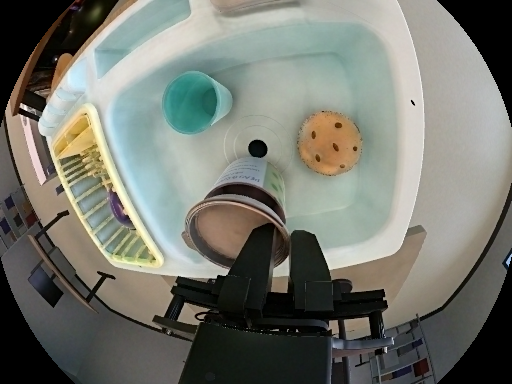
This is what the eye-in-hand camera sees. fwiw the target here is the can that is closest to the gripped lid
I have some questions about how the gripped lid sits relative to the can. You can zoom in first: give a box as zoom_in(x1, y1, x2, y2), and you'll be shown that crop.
zoom_in(160, 140, 330, 310)
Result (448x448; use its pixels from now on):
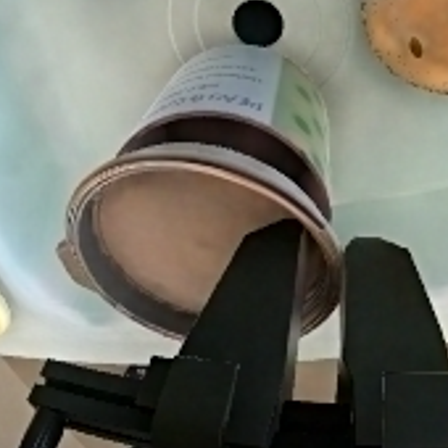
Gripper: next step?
Swing the gripped lid's rear end 6° closer to the camera, pivoting on its leading end. Shift the gripped lid 5.6 mm farther from the camera. Then slide it straight in.
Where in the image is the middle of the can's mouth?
[215, 214]
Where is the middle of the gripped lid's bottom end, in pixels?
[206, 244]
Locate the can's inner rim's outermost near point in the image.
[243, 122]
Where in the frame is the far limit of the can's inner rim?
[194, 285]
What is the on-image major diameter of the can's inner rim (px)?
215 px
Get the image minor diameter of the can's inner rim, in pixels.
168 px
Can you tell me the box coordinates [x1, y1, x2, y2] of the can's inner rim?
[113, 117, 324, 290]
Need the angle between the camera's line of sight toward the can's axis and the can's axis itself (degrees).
39°
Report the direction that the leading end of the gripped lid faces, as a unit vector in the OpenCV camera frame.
[0.16, -0.55, 0.82]
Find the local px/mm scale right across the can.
3.7
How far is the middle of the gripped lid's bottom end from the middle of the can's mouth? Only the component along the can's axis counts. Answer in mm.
18.6 mm
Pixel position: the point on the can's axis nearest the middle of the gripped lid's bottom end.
[201, 260]
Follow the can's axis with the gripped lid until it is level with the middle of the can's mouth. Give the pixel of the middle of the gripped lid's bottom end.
[220, 199]
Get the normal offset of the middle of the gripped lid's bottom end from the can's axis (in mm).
5.6 mm
